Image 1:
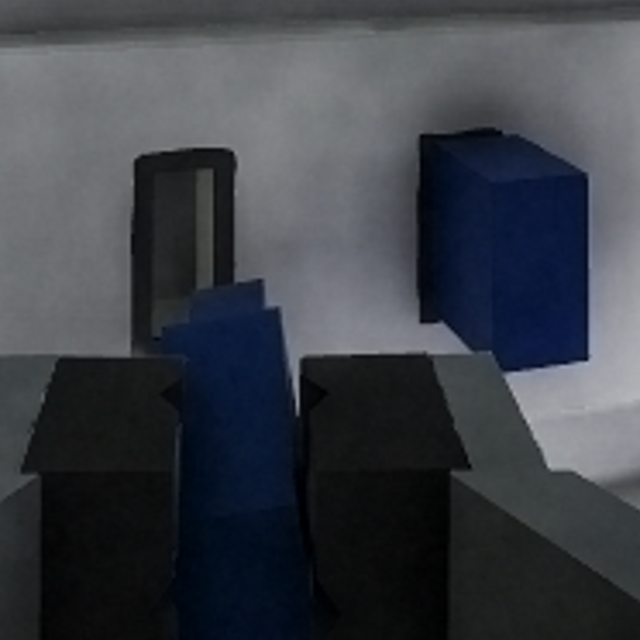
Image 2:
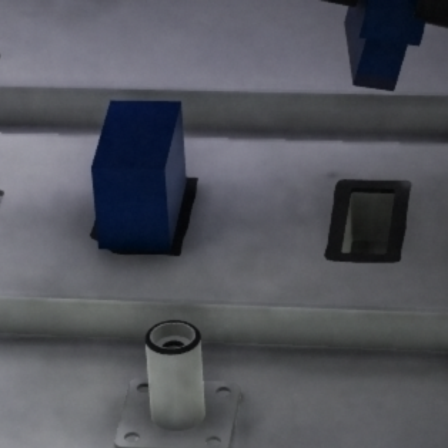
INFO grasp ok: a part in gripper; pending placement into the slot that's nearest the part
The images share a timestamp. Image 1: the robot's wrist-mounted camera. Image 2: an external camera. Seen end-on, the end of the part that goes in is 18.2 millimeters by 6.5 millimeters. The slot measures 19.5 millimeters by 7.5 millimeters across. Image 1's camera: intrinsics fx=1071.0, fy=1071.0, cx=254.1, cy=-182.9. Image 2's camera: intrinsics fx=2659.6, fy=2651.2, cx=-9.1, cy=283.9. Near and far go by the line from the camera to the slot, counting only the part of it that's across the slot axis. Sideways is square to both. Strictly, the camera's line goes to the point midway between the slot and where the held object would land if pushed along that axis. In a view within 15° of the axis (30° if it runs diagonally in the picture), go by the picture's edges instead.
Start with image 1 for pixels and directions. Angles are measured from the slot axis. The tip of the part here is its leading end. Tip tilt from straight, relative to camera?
7° away from the camera.
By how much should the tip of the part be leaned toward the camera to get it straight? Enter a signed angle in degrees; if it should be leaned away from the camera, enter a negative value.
7°
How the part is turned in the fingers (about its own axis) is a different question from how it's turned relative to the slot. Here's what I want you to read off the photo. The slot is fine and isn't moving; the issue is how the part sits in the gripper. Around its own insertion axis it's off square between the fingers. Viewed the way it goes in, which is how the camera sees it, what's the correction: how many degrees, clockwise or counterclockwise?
10 degrees clockwise
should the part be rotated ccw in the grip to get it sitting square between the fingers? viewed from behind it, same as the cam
no
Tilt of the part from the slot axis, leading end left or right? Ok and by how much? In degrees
Right, 13°
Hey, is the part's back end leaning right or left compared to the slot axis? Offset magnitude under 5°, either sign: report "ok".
Left
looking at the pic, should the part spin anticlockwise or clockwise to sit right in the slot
clockwise
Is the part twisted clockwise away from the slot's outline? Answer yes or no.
No
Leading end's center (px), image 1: (244, 387)
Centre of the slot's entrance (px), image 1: (184, 254)
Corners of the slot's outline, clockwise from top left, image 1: (153, 172), (215, 168), (214, 334), (151, 341)
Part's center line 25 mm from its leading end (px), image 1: (241, 580)
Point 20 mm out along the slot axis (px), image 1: (221, 331)
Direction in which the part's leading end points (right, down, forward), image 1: [0.00, 0.03, 1.00]
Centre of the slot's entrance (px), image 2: (368, 220)
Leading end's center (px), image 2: (368, 56)
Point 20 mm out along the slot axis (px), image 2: (366, 116)
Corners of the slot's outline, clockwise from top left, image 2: (350, 187), (395, 188), (386, 254), (340, 253)
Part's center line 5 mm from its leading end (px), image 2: (376, 29)
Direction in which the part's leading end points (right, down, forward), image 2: [-0.15, 0.78, 0.61]
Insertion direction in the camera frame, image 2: [0.09, 0.82, 0.57]
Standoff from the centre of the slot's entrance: 31 mm
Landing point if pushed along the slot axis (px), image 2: (371, 220)
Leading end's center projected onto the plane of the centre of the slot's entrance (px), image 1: (180, 253)
